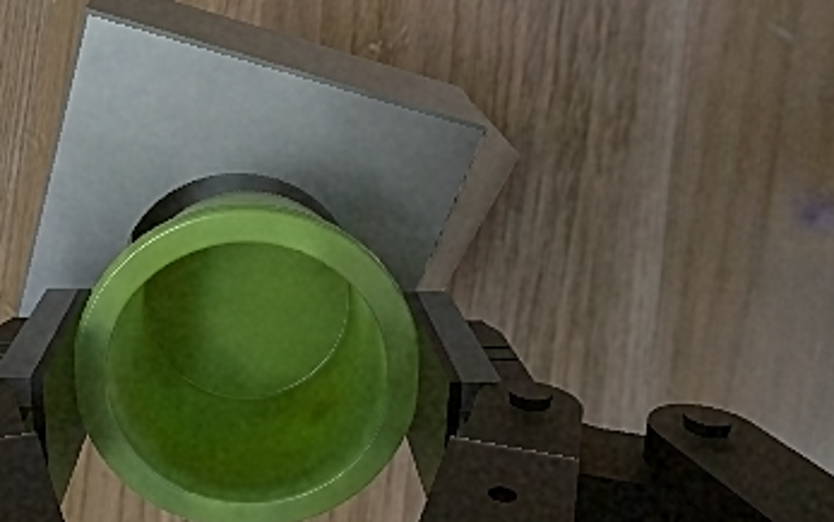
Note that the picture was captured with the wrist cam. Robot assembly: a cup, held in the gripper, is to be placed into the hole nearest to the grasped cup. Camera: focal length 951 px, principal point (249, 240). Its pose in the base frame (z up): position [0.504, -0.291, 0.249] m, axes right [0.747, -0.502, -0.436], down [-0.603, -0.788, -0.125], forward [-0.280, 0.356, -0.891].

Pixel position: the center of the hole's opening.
(237, 281)
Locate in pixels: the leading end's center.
(247, 297)
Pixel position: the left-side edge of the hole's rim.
(120, 284)
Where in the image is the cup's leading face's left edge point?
(137, 299)
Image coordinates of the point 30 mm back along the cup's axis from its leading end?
(247, 365)
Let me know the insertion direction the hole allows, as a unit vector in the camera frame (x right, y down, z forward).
[-0.02, -0.44, 0.90]
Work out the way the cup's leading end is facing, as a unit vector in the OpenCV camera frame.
[0.00, -0.28, 0.96]
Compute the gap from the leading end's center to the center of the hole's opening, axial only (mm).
6.2 mm
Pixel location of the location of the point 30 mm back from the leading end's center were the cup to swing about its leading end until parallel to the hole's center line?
(250, 393)
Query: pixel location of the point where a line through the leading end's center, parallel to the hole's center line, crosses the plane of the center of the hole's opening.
(247, 281)
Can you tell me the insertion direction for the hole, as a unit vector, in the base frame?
[0.00, 0.68, -0.74]
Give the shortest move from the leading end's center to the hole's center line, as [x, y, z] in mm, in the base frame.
[-1.3, 0.9, 0.8]
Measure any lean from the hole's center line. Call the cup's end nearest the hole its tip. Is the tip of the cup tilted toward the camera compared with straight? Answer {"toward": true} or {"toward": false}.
{"toward": false}
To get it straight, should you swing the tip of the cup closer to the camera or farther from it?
closer
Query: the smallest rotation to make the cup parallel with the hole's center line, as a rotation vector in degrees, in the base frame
[8, -4, -4]
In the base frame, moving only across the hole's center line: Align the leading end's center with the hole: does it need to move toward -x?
Yes
